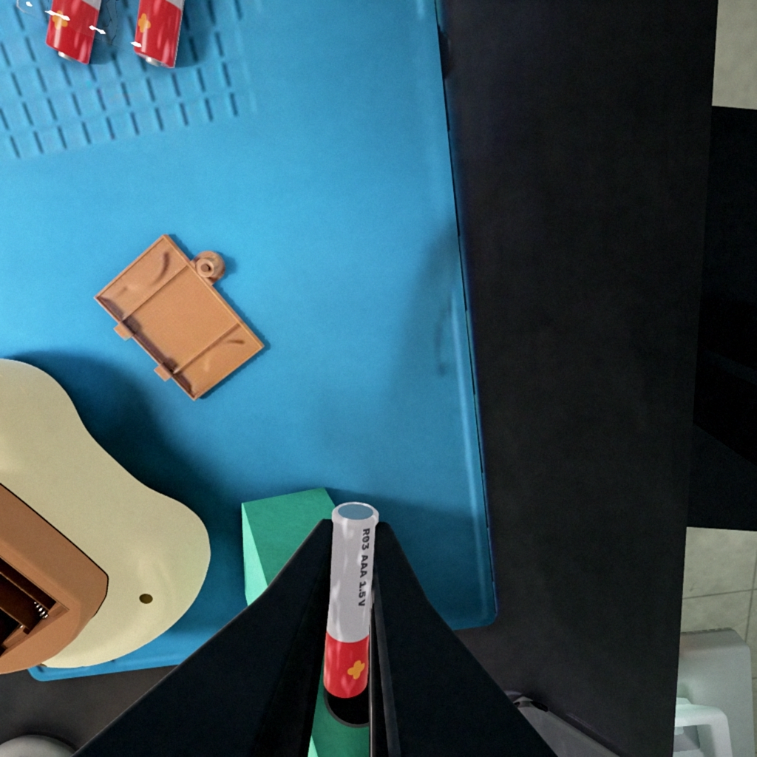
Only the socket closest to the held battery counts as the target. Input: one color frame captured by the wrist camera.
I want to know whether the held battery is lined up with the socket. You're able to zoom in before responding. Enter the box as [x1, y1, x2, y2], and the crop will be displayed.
[240, 510, 470, 740]
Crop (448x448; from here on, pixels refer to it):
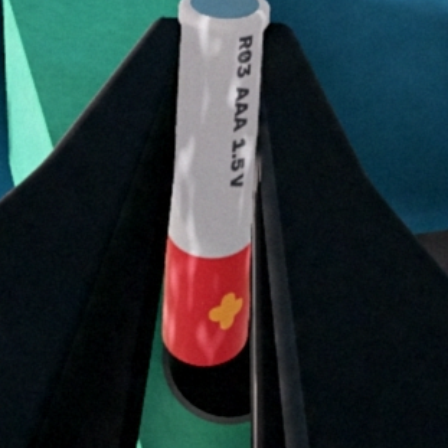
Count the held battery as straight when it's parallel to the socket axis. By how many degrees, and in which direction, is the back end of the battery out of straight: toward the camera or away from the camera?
12°, away from the camera
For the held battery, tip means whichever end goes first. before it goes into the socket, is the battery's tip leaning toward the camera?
yes
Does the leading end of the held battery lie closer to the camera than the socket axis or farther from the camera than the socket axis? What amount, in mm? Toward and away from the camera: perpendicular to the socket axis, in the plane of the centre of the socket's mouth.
closer, 0.2 mm
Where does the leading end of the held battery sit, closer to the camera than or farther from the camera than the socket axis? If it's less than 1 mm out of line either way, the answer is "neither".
neither
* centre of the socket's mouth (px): (228,353)
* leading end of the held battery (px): (204,341)
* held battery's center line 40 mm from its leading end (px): (222,34)
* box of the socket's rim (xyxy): [169, 298, 288, 417]
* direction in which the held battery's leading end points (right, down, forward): [-0.06, 0.99, 0.15]
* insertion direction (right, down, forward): [-0.07, 0.93, 0.35]
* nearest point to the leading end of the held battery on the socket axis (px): (229,342)
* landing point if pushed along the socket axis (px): (203,353)
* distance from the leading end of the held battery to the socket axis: 3.1 mm
